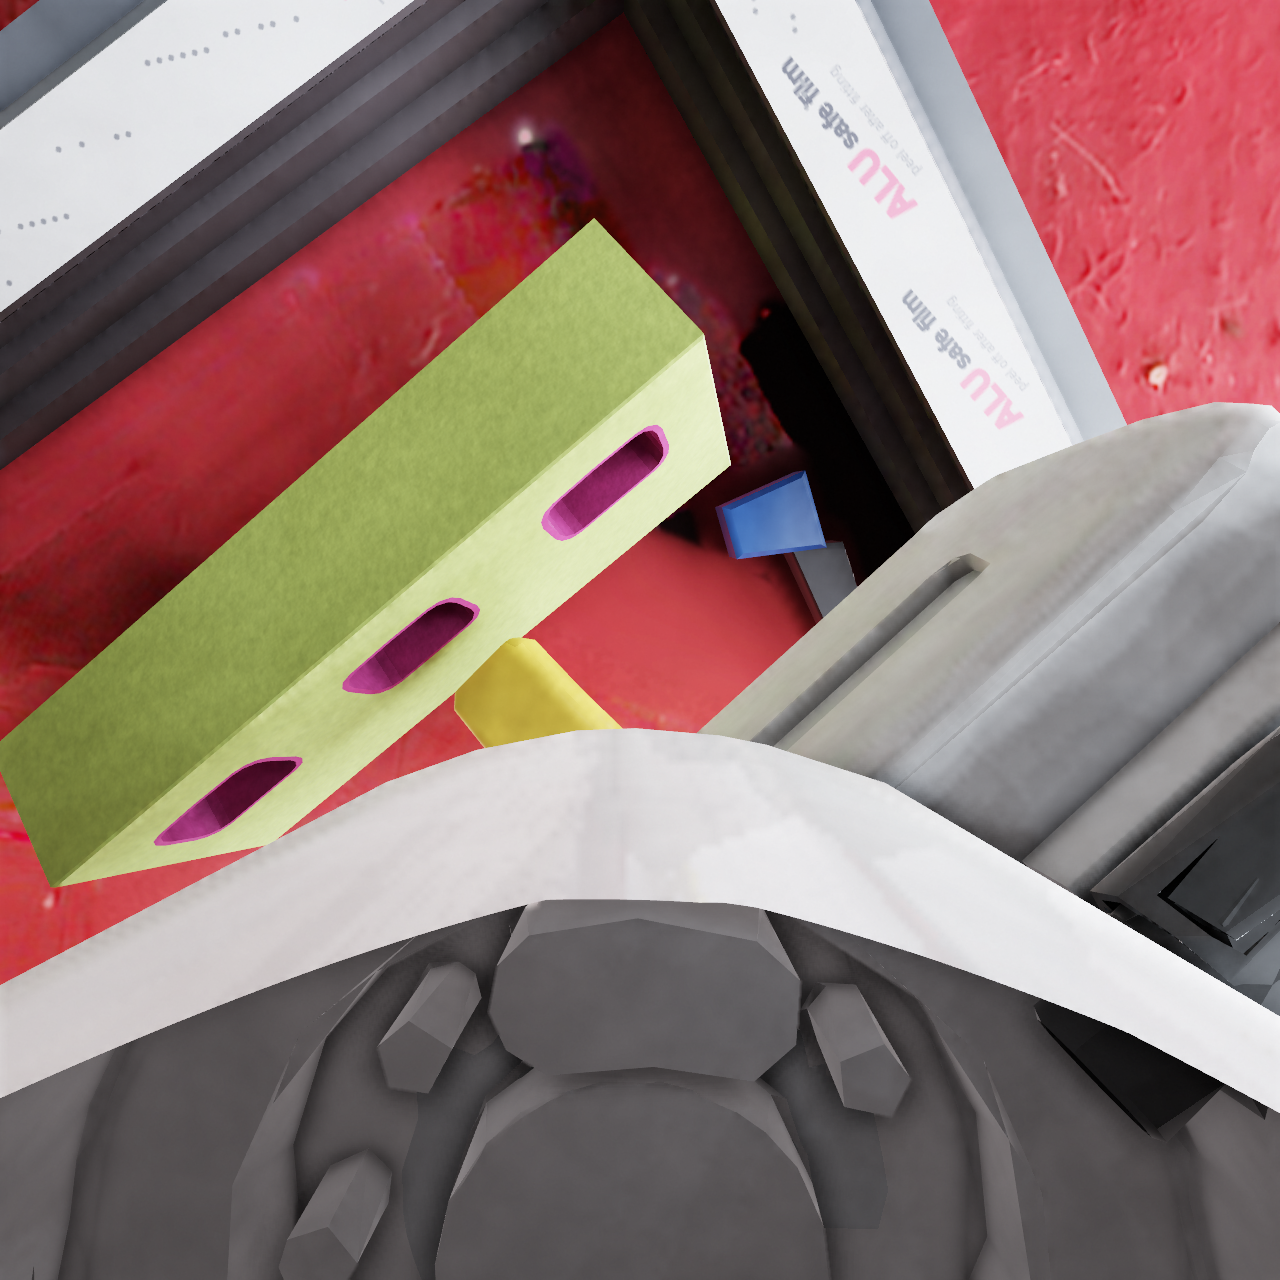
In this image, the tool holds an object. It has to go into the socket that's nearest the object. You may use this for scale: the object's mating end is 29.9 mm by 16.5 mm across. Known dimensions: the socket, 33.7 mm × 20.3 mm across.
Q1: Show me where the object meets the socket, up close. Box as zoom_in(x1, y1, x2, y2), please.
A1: zoom_in(190, 460, 600, 870)
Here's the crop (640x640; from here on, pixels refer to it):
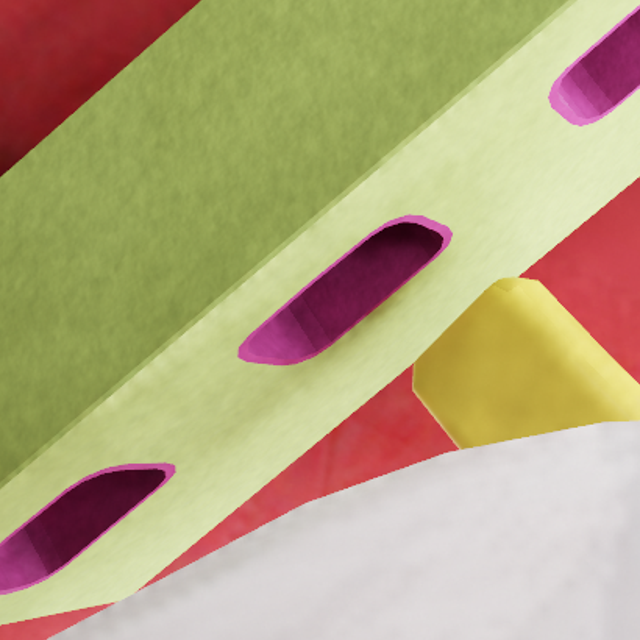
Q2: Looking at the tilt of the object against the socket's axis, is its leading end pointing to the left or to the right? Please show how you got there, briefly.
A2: Leading end at (464, 320)
20 mm back along its center line: (541, 409)
If it were straight, that would be at (529, 415)
The difference has a component of 13.9 px to the right
At about 6.15 px/mm, that's 13.9 / 6.15 = 2.3 mm
Its tail end leans asin(2.3 / 20) = 7° that way, so its leading end points to the left
So: Left
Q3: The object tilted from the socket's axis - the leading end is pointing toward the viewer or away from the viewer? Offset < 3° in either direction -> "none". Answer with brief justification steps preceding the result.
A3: Leading end at (464, 320)
20 mm back along its center line: (541, 409)
If it were straight, that would be at (529, 415)
The difference has a component of 3.5 px away from the viewer
At about 1.48 px/mm, that's 3.5 / 1.48 = 2.4 mm
Its tail end leans asin(2.4 / 20) = 7° that way, so its leading end points toward the viewer
So: Toward
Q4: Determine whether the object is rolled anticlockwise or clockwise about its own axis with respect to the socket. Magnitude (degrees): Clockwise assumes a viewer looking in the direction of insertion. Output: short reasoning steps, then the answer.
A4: Across its leading end, its midline runs from (417, 368) to (513, 272)
Matched to the socket, that would run from (413, 368) to (516, 272)
So it's rolled about 7° anticlockwise
So: 7° anticlockwise
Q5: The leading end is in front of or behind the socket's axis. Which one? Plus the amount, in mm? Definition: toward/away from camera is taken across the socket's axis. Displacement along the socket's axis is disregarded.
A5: 7.5 mm behind
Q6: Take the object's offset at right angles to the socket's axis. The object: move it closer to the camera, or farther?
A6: Closer
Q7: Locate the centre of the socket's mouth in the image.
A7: (348, 293)
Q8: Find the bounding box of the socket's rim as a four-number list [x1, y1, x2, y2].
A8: [248, 222, 442, 359]
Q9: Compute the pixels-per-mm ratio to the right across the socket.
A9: 6.4
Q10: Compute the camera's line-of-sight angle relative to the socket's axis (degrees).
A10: 65
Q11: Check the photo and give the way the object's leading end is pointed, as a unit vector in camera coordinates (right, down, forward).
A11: [-0.67, -0.73, 0.11]
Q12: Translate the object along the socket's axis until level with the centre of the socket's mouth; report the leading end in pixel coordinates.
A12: (426, 266)
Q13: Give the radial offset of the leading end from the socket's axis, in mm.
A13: 15.0
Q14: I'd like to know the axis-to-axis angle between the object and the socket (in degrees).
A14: 9
